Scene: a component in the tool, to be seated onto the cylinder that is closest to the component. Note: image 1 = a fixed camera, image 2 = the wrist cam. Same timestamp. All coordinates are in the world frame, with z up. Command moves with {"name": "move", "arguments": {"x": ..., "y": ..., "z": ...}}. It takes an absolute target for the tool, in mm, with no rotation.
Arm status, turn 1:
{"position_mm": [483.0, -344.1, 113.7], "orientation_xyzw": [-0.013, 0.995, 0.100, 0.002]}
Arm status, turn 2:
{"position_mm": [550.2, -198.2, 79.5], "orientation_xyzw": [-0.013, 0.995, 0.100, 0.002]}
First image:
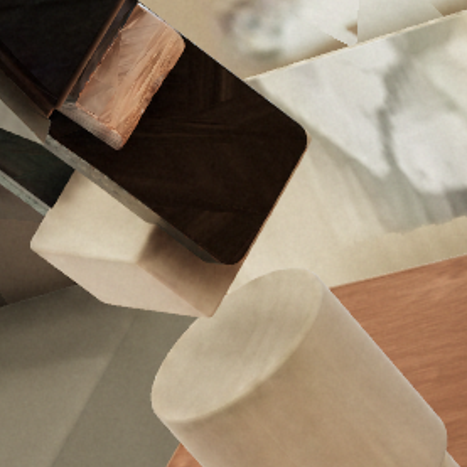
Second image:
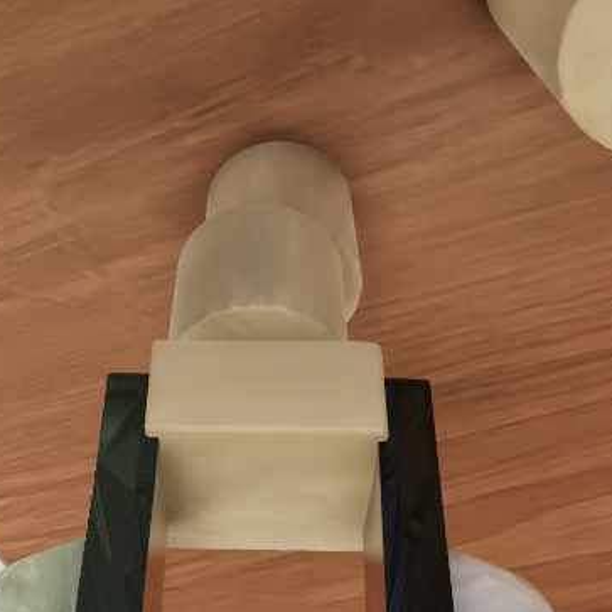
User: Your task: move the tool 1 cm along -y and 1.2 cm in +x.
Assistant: {"name": "move", "arguments": {"x": 562.2, "y": -208.2, "z": 79.5}}

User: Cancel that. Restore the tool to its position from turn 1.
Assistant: {"name": "move", "arguments": {"x": 483.0, "y": -344.1, "z": 113.7}}

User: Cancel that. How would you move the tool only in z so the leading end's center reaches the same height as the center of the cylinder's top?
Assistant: {"name": "move", "arguments": {"x": 550.2, "y": -198.2, "z": 64.2}}

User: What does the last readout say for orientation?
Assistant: [-0.013, 0.995, 0.100, 0.002]
